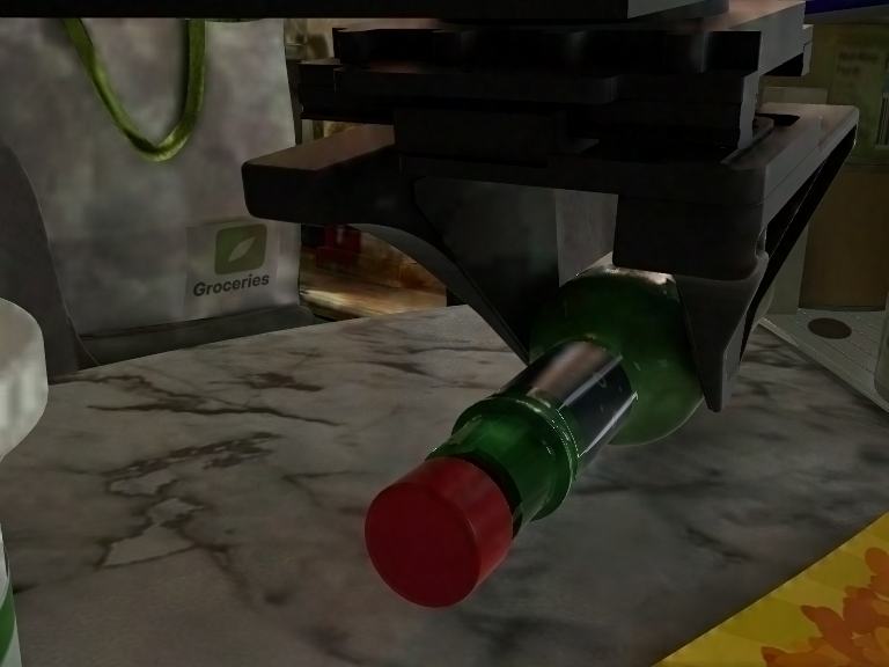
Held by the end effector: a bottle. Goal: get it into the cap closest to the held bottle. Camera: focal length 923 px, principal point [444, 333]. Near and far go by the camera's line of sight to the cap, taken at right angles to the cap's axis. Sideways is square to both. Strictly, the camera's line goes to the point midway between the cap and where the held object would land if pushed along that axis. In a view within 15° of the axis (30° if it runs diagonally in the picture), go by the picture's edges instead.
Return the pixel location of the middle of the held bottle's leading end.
[468, 498]
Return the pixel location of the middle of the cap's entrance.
[455, 516]
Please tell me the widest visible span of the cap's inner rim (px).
123 px
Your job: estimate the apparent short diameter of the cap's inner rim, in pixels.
97 px
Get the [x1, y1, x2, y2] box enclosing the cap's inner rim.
[403, 458, 510, 572]
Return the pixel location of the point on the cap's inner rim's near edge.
[494, 483]
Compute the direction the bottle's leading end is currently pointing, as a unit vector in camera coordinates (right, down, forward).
[-0.49, 0.29, -0.82]
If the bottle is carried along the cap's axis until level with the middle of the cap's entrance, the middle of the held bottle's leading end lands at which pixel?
[459, 506]
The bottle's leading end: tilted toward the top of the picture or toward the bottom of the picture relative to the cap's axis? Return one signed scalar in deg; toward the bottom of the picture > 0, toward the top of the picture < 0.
+2.4
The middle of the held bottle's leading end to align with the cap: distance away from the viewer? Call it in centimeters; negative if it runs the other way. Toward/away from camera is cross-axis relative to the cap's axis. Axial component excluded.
+0.2
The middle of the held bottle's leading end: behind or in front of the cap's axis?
in front
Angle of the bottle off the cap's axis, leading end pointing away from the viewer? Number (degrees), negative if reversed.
+3.5
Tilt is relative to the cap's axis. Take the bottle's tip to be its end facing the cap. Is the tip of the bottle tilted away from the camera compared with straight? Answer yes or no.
yes
